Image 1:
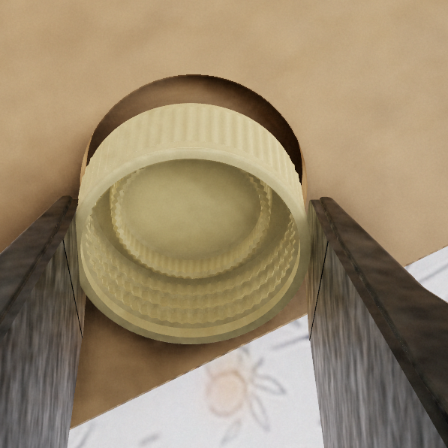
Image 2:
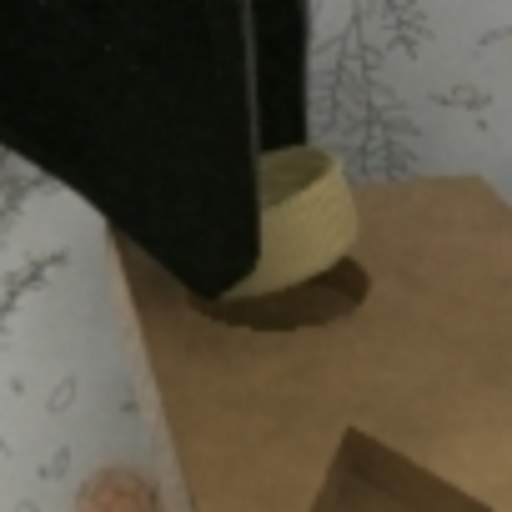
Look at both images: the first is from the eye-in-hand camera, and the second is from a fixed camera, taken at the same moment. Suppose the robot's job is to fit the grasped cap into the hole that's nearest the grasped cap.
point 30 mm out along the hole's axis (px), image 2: x=268, y=114

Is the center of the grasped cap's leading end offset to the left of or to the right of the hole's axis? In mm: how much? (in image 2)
0 mm
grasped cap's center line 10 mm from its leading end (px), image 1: x=190, y=236
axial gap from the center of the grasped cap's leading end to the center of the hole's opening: 5 mm

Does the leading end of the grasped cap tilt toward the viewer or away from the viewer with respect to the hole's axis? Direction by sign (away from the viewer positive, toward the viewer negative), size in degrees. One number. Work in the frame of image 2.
-4

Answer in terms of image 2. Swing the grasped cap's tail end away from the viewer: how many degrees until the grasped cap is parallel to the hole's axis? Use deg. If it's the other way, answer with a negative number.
-4
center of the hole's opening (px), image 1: x=193, y=187

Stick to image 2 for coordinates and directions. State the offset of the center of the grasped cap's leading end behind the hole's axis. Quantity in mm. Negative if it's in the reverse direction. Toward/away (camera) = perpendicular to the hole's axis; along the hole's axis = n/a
0
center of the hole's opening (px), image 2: x=275, y=282
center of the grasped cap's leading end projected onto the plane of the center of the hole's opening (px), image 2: x=276, y=281
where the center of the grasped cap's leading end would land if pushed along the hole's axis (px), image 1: x=191, y=186
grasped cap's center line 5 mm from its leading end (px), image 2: x=266, y=231
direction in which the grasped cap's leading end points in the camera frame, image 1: [0.00, -0.53, 0.85]
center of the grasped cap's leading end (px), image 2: x=276, y=257
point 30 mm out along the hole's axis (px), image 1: x=190, y=254
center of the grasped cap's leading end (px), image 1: x=190, y=194
